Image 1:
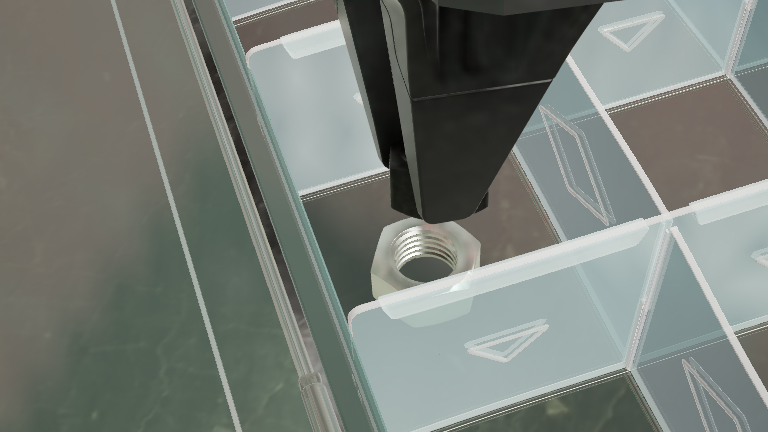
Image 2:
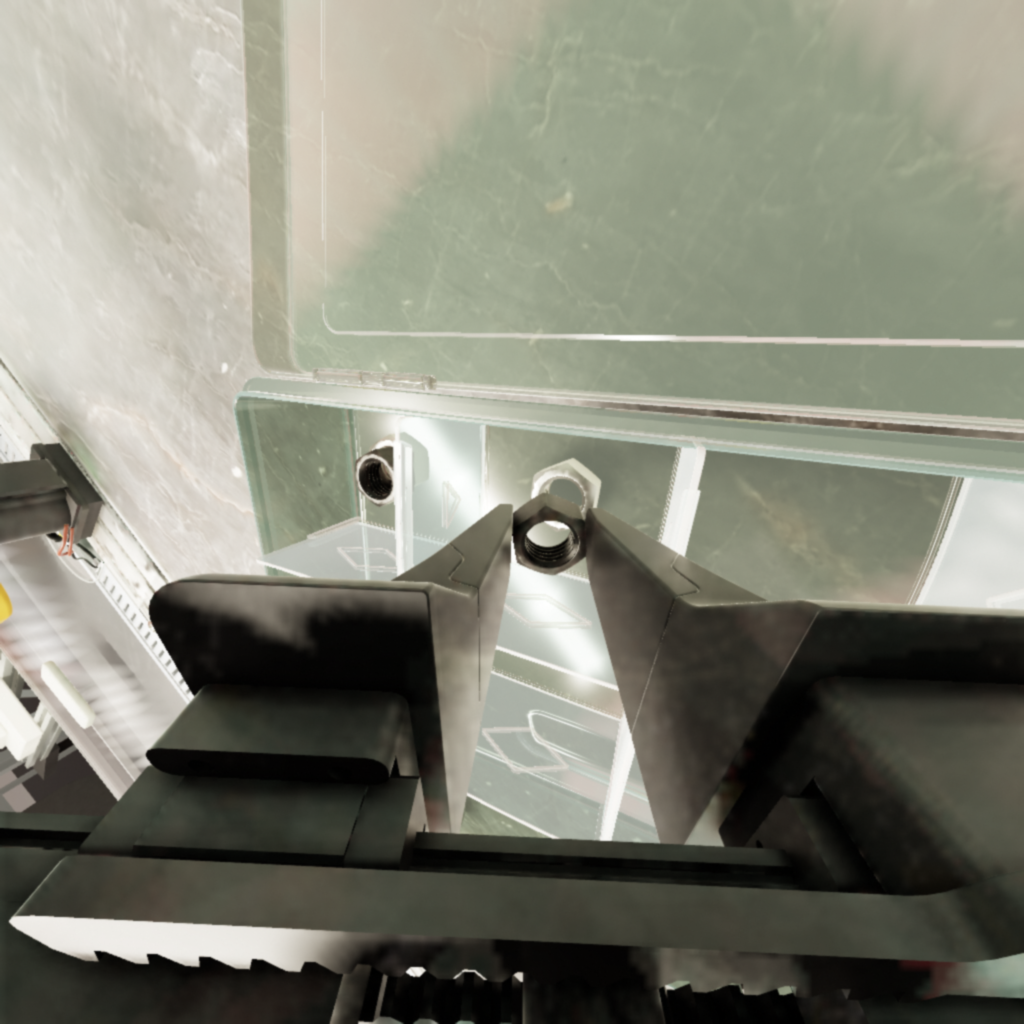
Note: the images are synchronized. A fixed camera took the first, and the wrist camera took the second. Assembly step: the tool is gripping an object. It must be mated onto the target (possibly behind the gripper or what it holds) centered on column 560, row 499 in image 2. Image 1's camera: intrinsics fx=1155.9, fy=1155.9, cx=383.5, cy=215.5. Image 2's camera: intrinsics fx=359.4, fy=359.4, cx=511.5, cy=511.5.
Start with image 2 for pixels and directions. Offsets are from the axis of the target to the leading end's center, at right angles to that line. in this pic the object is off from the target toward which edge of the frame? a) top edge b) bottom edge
b

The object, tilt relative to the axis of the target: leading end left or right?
Left

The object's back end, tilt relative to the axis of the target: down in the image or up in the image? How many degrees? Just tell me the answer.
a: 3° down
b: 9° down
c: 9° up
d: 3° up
b

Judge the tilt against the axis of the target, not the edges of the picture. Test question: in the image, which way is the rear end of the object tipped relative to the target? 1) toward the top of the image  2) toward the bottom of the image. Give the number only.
2

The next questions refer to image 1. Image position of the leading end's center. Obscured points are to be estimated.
x=439, y=198

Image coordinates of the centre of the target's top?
x=425, y=253

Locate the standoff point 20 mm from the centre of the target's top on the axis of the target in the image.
x=424, y=197

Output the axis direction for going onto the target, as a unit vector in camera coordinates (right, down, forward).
[0.04, 0.62, 0.78]

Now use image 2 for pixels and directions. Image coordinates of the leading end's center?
x=547, y=525

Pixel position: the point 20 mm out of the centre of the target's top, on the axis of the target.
x=544, y=516

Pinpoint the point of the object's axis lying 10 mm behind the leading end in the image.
x=549, y=541

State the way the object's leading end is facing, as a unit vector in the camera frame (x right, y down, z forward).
[0.02, -0.45, 0.89]

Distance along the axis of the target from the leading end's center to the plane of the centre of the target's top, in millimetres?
17.7 mm

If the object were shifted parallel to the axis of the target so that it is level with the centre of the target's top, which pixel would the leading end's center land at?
x=561, y=509

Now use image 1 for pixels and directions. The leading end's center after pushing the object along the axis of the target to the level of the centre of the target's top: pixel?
x=439, y=247

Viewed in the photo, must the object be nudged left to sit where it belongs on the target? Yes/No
Yes

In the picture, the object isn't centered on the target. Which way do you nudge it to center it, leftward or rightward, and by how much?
Leftward, 3.1 mm
